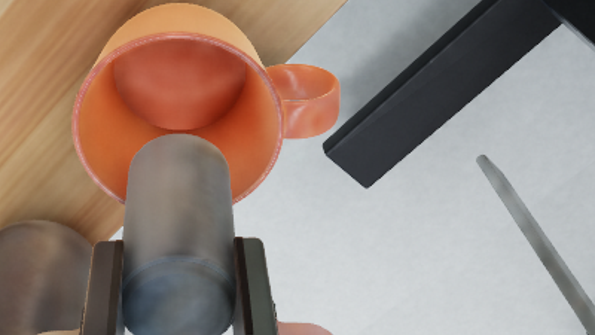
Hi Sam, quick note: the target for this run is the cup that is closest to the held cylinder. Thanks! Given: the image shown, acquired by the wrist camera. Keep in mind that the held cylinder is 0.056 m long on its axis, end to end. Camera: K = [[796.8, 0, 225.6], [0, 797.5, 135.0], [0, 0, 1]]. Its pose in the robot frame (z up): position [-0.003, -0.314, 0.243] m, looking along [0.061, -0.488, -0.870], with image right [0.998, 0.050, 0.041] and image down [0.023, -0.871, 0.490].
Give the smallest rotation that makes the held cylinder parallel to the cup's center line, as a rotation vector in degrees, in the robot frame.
[-1, 0, 0]

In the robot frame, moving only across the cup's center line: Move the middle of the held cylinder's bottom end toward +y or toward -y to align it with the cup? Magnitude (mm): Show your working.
Move to the right ≈ -0.4 mm, along [1.00, 0.00, 0.00]
Move further from the camera ≈ -12.4 mm, along [0.00, -1.00, 0.00]
y: -0.4 × 0.0 + -12.4 × -1.0 = 12.4 mm
Answer: 12.4 mm +y

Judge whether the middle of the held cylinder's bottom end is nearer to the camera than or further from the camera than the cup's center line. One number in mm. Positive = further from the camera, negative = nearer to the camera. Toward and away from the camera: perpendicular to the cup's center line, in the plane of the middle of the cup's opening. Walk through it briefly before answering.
Leading end at (179, 175), cup at (178, 131)
Gap along the axis ≈ 2.9 mm
Pushed straight in, it lands at (179, 170)
Its miss has a component of 38.4 px further from the camera
Scale that way ≈ 3.11 px/mm
Offset = 38.4 / 3.11 = 12.3 mm
Answer: 12.3

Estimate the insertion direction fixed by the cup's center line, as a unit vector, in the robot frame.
[0.00, 0.00, -1.00]

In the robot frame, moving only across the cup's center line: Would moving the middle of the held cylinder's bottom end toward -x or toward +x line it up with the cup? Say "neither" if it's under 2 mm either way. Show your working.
Move to the right ≈ -0.4 mm, along [1.00, 0.00, 0.00]
Move further from the camera ≈ -12.4 mm, along [0.00, -1.00, 0.00]
x: -0.4 × 1.0 + -12.4 × 0.0 = -0.4 mm
Answer: neither
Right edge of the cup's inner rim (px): (277, 133)
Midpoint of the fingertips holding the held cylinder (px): (177, 271)
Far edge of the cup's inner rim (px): (177, 214)
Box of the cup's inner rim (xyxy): [79, 39, 277, 213]
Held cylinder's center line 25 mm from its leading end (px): (178, 230)
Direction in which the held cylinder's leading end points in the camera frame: [-0.05, -0.51, 0.86]
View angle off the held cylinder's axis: 33 degrees
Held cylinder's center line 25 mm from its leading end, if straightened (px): (178, 229)
